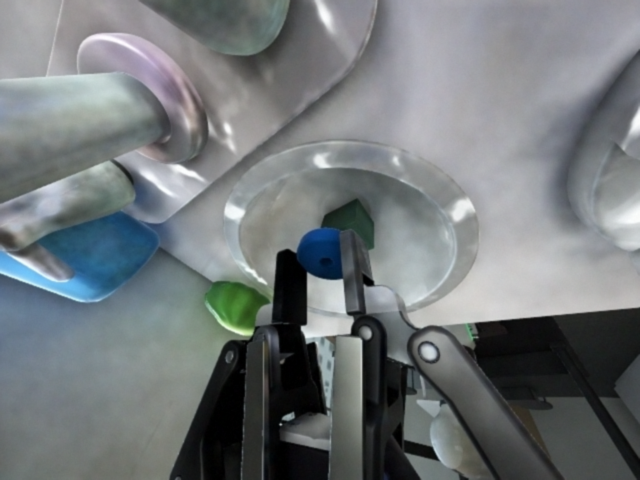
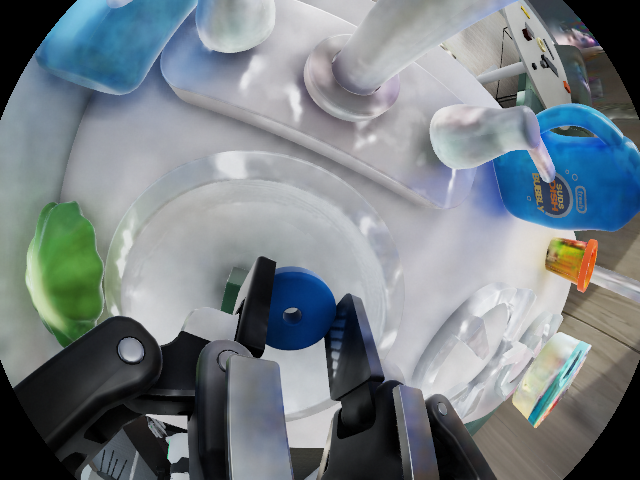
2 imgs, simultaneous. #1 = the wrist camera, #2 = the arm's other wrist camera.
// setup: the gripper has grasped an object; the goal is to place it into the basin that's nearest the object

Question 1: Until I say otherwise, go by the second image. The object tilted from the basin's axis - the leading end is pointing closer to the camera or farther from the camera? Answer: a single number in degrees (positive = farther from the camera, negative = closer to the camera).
1
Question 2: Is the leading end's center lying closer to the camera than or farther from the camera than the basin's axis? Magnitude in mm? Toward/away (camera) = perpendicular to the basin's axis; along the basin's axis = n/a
Closer, 19.3 mm
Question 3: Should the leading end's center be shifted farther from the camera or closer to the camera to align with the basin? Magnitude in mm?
Farther, 19.3 mm
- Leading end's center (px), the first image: [329, 249]
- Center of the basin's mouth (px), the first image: [338, 265]
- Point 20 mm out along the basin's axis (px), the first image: [335, 290]
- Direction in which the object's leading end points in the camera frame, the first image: [0.18, -0.69, 0.70]
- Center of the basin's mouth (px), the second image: [252, 332]
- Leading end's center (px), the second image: [289, 304]
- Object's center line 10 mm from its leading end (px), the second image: [292, 316]
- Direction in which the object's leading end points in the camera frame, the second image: [-0.21, -0.20, 0.96]
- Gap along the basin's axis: 9.5 mm
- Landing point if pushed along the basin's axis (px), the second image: [287, 295]
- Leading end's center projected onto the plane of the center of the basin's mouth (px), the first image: [331, 238]
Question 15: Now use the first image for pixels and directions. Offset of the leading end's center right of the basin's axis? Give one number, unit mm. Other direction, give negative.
-7.2
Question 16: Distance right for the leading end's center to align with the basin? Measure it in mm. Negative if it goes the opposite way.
7.2
